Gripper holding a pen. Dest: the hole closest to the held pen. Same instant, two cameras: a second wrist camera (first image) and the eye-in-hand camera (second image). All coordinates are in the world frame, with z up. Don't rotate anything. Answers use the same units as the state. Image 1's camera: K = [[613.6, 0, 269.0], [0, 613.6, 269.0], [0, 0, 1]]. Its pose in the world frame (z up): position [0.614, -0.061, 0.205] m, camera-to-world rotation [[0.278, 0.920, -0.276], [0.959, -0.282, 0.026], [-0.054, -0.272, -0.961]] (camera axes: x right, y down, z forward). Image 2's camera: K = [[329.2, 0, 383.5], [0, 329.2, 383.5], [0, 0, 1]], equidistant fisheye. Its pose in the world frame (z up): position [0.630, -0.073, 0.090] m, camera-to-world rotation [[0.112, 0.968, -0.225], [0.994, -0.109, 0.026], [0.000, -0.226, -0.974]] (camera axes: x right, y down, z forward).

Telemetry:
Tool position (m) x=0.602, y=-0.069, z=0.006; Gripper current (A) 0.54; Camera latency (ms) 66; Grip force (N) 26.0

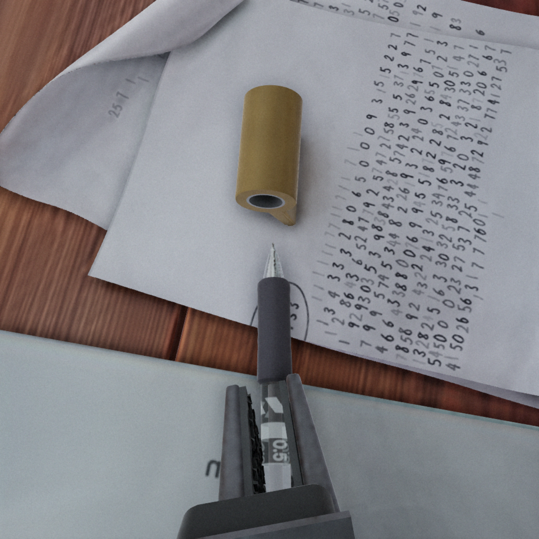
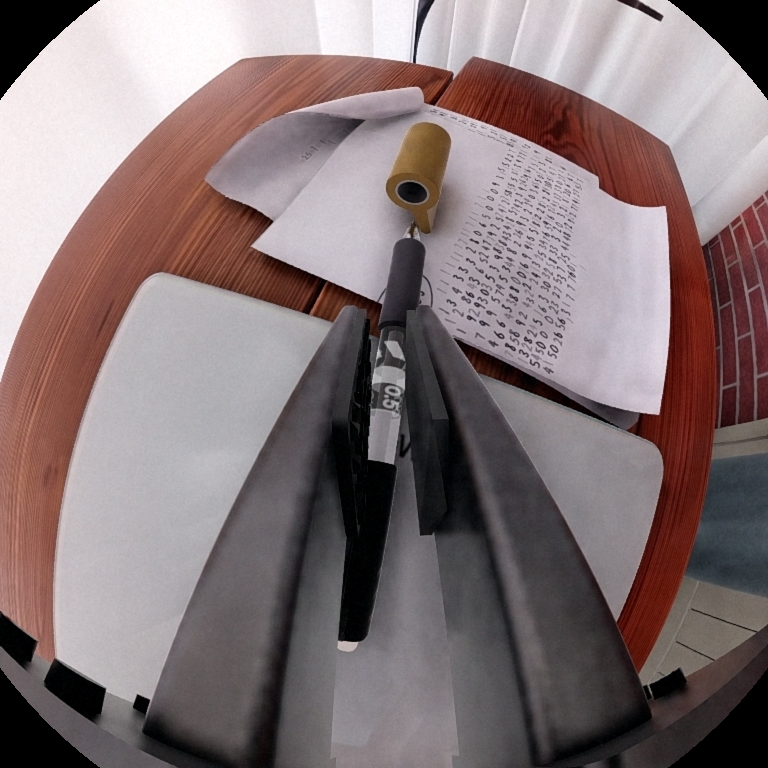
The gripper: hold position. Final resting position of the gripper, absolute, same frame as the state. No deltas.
x=0.602, y=-0.069, z=0.006
